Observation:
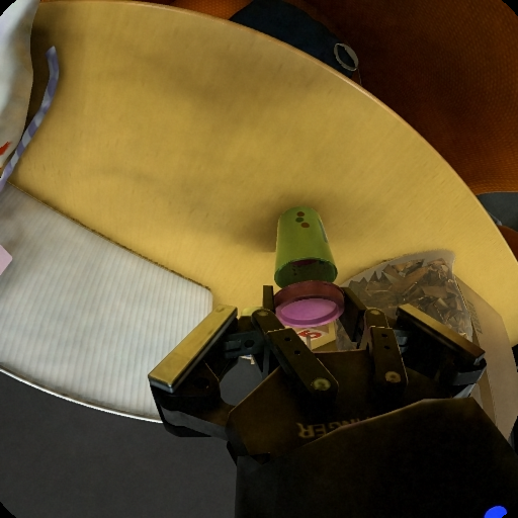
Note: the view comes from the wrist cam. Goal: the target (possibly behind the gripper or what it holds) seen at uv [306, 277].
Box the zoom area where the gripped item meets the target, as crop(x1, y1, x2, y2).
crop(240, 200, 370, 330)
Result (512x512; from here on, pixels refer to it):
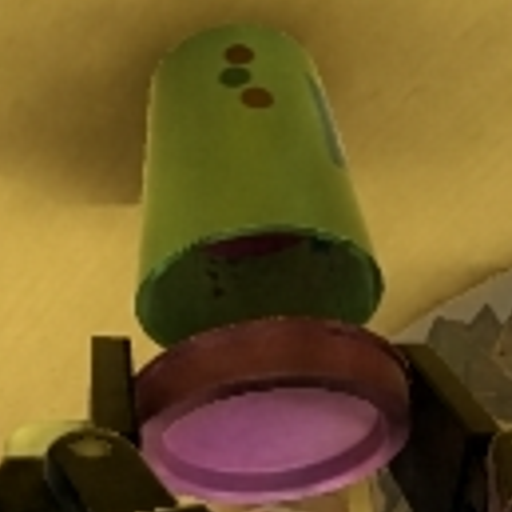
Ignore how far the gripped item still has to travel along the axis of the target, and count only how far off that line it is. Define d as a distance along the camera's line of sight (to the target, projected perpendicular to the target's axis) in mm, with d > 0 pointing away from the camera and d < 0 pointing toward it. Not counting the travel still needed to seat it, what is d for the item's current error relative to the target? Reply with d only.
2.1
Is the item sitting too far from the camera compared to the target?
Yes
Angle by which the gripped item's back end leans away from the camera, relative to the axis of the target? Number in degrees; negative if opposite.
-1
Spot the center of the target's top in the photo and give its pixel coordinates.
[260, 304]
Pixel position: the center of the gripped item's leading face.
[267, 398]
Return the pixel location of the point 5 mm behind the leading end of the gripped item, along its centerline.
[270, 424]
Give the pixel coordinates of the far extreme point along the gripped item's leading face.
[273, 459]
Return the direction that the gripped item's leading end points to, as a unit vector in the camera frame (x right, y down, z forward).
[0.01, -0.77, 0.63]
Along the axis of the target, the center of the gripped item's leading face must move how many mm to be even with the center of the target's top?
17.5 mm
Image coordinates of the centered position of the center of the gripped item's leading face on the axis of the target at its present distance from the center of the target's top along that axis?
[268, 392]
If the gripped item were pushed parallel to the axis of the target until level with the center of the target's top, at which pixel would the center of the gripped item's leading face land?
[259, 311]
